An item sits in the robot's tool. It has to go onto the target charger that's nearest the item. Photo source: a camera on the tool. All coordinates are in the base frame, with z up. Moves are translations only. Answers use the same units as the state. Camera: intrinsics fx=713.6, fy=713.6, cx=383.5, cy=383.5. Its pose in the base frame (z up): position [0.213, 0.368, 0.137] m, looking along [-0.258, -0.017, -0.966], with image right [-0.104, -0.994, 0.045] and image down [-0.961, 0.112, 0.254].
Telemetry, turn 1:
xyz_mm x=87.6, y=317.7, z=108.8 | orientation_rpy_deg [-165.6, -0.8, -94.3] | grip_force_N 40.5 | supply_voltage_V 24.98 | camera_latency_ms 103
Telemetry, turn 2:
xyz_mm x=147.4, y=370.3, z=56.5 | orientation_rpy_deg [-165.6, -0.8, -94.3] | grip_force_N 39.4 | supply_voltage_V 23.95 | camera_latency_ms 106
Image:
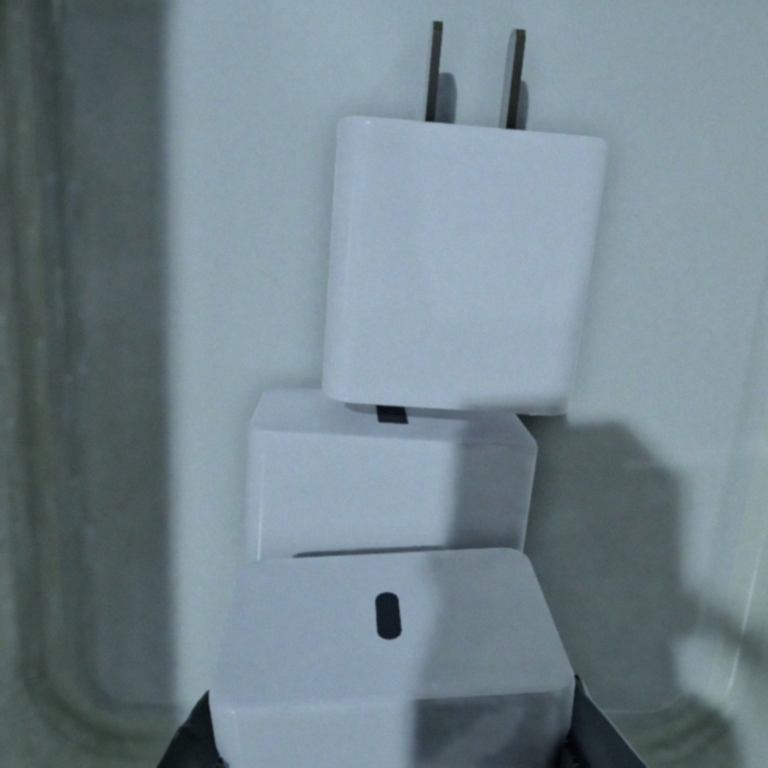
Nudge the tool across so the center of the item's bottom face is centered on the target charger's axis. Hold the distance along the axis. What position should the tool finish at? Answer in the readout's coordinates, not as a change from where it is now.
x=151.2, y=370.1, z=56.5
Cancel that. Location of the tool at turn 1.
x=87.6, y=317.7, z=108.8
